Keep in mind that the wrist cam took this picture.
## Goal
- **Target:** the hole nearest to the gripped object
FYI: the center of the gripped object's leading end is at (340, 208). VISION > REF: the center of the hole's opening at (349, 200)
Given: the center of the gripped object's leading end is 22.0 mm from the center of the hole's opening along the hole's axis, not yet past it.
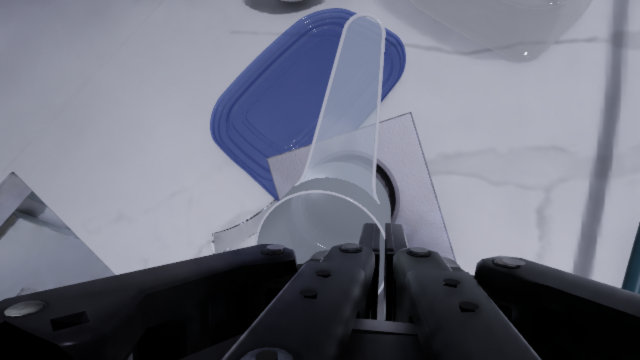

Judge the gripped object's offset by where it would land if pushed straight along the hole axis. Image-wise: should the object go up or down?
Up

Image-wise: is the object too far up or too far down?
Too far down

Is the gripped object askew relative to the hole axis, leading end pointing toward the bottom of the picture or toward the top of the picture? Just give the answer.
up

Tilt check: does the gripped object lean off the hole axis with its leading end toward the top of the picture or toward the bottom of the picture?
up

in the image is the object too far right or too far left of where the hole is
too far left

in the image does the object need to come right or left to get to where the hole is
right

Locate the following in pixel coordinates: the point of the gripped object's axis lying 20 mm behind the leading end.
(333, 225)

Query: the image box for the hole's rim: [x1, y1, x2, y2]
[304, 154, 395, 245]

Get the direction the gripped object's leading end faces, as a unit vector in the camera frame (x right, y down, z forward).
[0.19, -0.27, 0.94]

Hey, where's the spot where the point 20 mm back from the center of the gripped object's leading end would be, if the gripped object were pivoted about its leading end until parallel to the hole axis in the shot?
(333, 215)

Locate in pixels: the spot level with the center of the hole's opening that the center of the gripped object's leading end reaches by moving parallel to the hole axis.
(346, 203)
